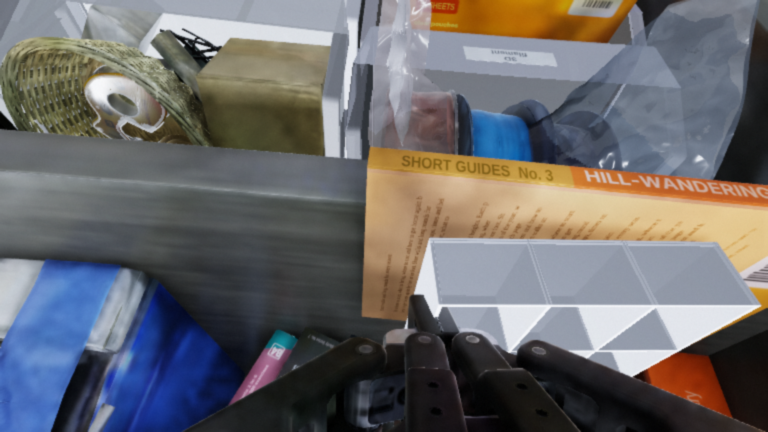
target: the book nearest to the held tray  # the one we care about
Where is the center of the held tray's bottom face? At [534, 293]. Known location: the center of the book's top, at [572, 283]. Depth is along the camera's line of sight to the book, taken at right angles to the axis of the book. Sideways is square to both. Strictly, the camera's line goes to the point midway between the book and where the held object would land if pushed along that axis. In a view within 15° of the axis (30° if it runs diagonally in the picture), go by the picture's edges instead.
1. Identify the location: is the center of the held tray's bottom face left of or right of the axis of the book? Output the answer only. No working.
left
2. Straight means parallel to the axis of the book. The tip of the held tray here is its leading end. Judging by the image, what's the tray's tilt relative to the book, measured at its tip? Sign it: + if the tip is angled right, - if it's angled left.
-6°
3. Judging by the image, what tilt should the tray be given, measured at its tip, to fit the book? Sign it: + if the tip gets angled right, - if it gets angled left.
6°
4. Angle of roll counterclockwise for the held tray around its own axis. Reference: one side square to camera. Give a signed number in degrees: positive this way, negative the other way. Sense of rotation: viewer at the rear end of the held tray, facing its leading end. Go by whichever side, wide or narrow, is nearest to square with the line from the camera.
-27
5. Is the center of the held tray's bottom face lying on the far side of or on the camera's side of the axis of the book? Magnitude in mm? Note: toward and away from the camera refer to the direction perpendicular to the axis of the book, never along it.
camera's side, 14 mm
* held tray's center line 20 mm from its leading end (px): [546, 333]
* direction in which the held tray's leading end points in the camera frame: [-0.03, -0.78, 0.62]
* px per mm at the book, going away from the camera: 0.9
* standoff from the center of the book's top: 10 mm
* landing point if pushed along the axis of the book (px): [531, 274]
